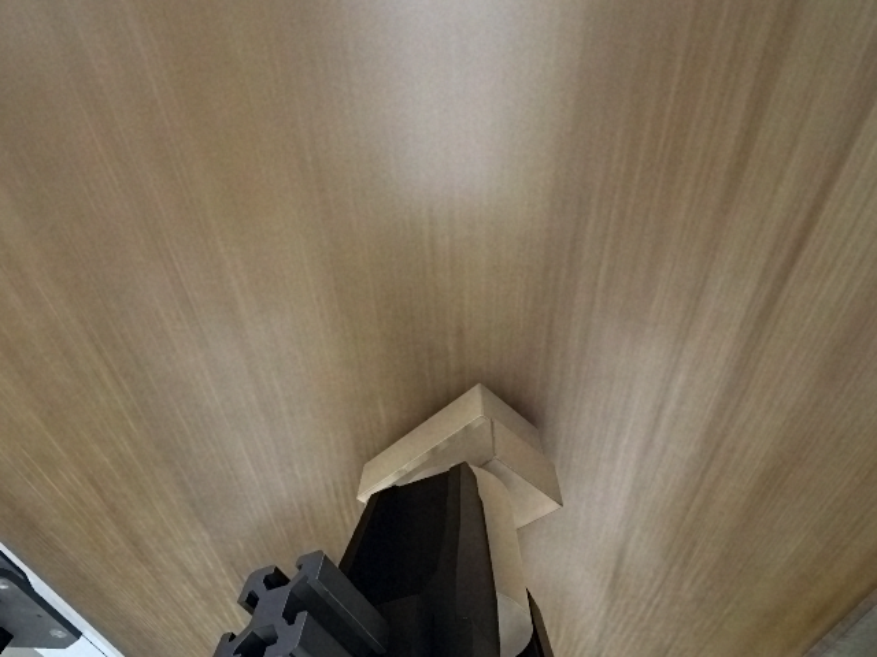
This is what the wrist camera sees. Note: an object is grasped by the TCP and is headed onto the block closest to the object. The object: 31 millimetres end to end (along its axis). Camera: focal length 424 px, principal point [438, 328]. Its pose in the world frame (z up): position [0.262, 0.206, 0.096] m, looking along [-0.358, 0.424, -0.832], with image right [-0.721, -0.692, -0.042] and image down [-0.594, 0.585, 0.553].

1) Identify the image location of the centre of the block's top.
[454, 525]
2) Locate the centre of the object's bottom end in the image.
[456, 503]
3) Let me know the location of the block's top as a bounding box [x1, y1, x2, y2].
[355, 456, 565, 577]
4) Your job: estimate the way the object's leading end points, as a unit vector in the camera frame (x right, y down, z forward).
[0.02, -0.45, 0.89]
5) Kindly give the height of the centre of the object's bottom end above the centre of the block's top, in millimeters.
7.4 mm
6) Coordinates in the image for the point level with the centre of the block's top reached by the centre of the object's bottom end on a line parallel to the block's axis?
[456, 479]
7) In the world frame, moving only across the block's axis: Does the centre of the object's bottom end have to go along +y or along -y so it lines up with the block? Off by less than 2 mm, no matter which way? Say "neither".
+y
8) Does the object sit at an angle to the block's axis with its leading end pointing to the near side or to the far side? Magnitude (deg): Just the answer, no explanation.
far side, 7.0°
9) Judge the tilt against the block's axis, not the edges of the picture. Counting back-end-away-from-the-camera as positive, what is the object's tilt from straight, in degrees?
-7.0 degrees
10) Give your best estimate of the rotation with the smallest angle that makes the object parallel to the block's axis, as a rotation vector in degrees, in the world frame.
[-6, -4, 0]
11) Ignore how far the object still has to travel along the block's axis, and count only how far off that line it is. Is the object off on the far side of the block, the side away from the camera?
No
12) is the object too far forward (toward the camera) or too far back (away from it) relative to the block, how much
too far forward, 21.9 mm
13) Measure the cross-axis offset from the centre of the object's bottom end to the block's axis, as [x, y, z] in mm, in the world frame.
[-15.1, 15.8, 0.0]
